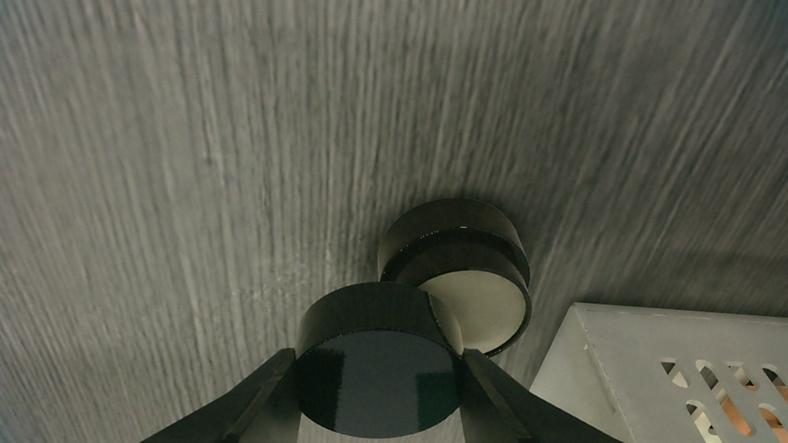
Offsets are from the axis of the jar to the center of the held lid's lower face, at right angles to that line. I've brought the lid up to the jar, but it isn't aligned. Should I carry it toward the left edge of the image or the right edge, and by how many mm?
The right edge, 24 mm

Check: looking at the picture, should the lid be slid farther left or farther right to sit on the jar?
Farther right

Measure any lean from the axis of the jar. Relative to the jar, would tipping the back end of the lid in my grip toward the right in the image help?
Yes

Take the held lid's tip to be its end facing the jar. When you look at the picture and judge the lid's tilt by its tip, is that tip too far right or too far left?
The tip is too far right.
